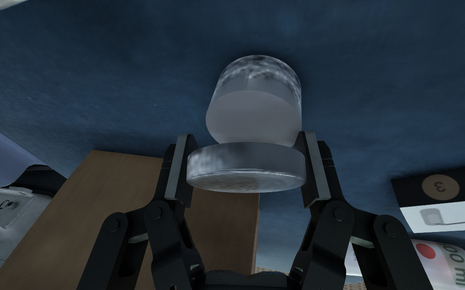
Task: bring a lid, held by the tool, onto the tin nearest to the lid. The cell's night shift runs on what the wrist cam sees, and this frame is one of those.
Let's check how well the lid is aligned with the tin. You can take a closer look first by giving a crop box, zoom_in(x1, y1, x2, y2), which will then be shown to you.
zoom_in(180, 70, 360, 250)
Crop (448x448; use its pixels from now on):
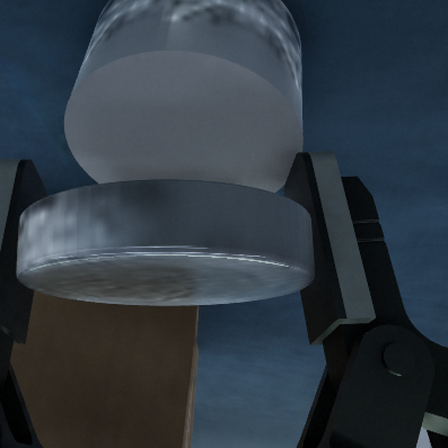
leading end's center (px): [162, 230]
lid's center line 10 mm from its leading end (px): [162, 275]
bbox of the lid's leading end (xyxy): [19, 178, 311, 260]
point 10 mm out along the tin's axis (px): [173, 178]
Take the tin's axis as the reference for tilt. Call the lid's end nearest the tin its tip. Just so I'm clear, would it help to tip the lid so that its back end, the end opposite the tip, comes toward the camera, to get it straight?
Yes
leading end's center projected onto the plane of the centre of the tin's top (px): [177, 146]
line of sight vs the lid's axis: 74.1°
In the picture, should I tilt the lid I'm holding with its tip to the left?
No
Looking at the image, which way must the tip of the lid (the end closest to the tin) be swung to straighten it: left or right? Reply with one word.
right
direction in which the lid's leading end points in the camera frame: [0.01, -0.94, 0.35]
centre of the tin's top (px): [178, 147]
